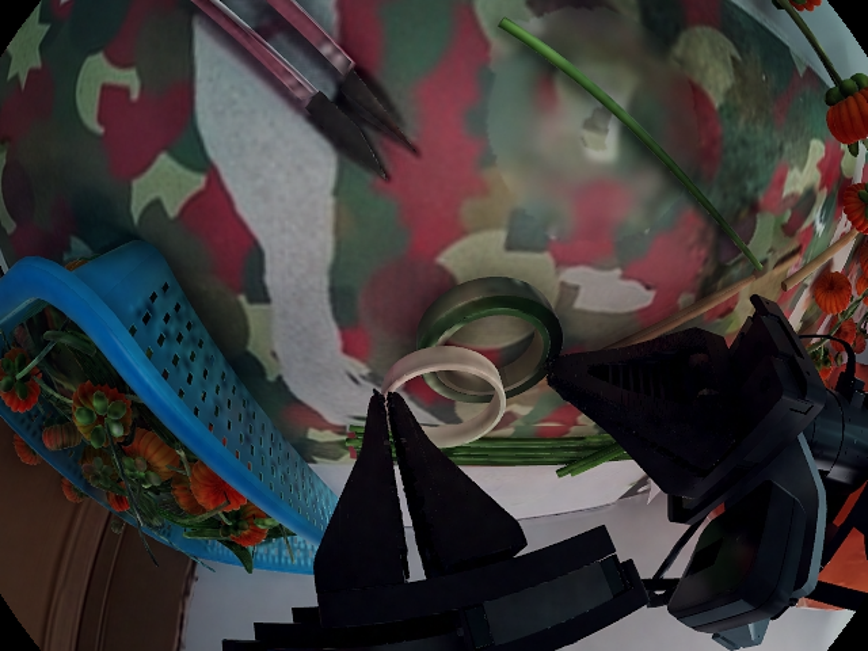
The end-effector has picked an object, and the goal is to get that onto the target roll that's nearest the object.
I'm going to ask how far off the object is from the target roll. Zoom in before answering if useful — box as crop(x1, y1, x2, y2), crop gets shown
crop(200, 200, 620, 620)
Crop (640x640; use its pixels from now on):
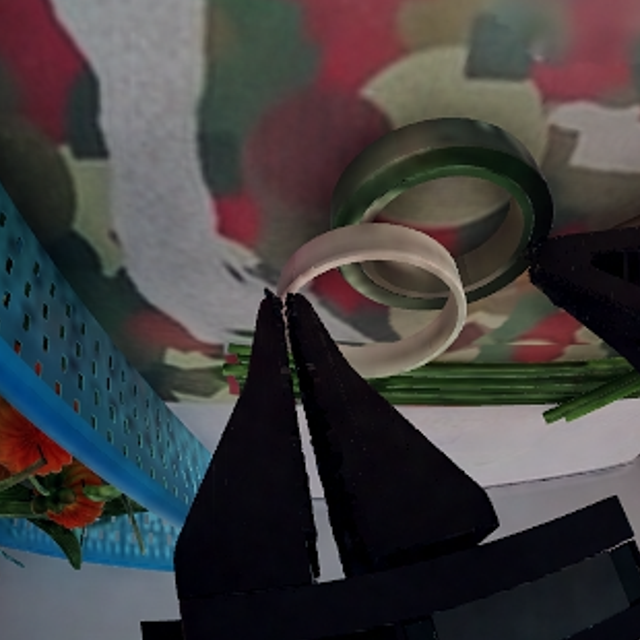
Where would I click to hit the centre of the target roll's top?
[446, 240]
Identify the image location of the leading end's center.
[368, 294]
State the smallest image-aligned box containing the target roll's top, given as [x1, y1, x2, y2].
[331, 145, 554, 312]
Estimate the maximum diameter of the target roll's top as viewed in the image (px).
228 px
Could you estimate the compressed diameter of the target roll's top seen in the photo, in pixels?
160 px
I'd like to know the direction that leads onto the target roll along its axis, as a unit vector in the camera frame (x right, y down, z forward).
[-0.07, -0.63, 0.77]
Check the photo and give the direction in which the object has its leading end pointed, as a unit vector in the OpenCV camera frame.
[-0.05, -0.57, 0.82]
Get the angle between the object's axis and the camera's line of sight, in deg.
46°
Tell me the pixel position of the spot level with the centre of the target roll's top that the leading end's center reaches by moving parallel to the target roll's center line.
[366, 270]
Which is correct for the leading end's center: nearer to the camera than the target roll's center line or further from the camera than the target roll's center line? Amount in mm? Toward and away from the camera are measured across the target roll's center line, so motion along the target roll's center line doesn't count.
Further, 6.0 mm
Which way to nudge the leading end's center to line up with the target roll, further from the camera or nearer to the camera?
Nearer
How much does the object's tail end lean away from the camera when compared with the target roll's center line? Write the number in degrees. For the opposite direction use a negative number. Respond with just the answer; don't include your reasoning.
-4
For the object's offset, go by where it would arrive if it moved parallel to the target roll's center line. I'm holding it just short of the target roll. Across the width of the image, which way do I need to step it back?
To the right.
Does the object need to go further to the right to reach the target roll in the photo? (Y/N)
Y
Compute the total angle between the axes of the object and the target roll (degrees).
4°
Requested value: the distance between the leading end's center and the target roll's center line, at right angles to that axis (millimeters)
24.1 mm
